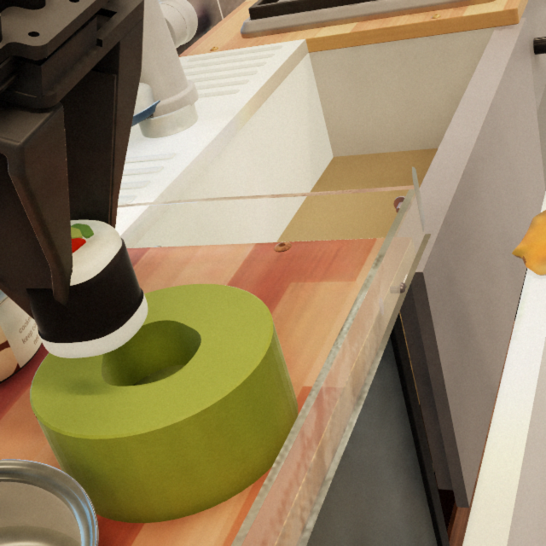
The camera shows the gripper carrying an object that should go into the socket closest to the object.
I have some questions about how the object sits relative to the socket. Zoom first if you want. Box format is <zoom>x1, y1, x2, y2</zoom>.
<zoom>0, 200, 320, 520</zoom>
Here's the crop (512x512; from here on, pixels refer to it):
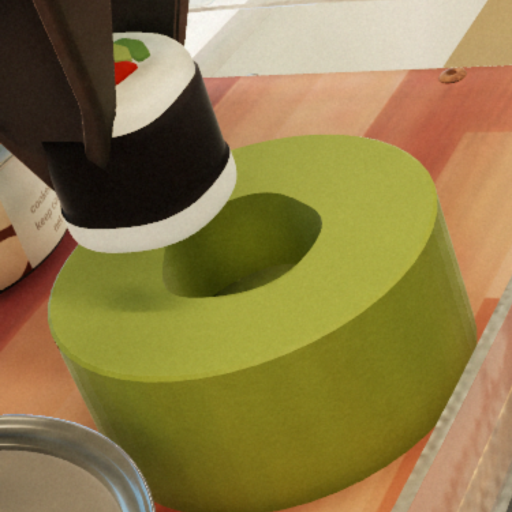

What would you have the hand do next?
Swing the object's rear end 5.0 degrees further from the camera, pivoting on its leading end. Move the object 12.3 mm to the right and 6.6 mm further from the camera. Then slide it straight in.

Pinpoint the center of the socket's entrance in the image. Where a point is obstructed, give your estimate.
x=241, y=242

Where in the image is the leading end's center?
x=156, y=200

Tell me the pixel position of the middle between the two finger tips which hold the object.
x=114, y=156

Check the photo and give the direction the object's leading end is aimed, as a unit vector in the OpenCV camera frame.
[0.20, 0.81, 0.55]

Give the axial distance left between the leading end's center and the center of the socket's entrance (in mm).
20.0 mm

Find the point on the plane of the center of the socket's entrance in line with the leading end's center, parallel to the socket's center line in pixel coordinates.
x=190, y=281

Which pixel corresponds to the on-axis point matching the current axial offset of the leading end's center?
x=209, y=161

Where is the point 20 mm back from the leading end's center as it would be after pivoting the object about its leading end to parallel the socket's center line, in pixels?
x=119, y=112

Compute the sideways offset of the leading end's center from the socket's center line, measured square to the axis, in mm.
14.0 mm
